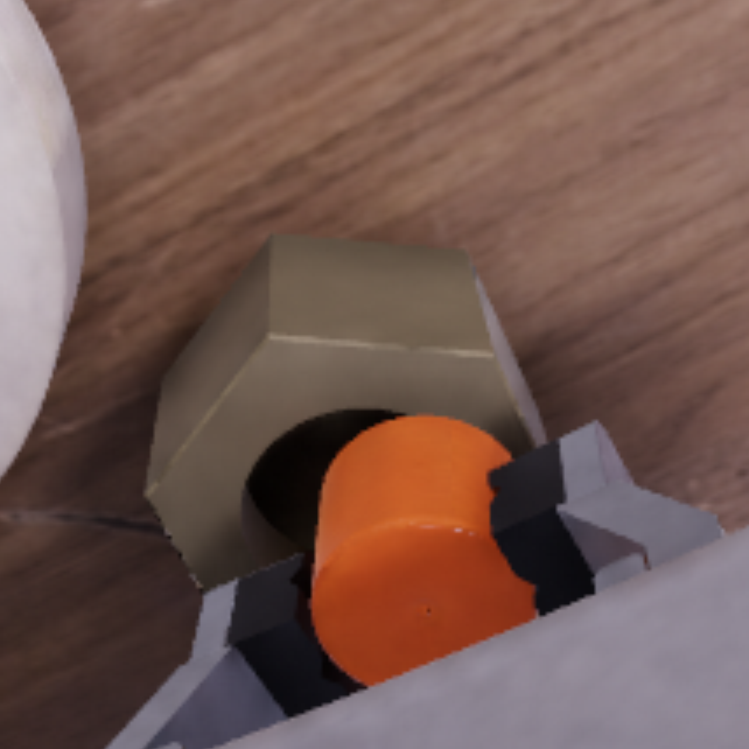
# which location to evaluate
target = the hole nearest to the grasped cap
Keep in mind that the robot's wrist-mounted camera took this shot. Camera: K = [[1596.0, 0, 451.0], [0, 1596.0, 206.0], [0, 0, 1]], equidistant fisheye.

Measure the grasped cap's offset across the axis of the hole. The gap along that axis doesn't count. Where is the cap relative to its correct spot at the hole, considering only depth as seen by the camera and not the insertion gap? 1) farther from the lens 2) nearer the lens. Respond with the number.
2
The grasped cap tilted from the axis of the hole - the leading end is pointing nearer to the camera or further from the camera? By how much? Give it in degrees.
nearer, 1°
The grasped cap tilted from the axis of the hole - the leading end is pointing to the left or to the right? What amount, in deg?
right, 4°
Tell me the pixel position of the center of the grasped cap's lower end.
(423, 504)
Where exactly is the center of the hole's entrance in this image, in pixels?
(361, 515)
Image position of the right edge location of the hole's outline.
(481, 501)
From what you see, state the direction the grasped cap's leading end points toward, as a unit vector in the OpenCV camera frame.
[-0.02, -0.37, 0.93]
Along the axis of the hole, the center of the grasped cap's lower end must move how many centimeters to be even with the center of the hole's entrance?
0.68 cm
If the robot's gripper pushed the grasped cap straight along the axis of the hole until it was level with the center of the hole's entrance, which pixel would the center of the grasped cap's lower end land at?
(420, 478)
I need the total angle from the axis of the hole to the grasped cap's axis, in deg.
5°
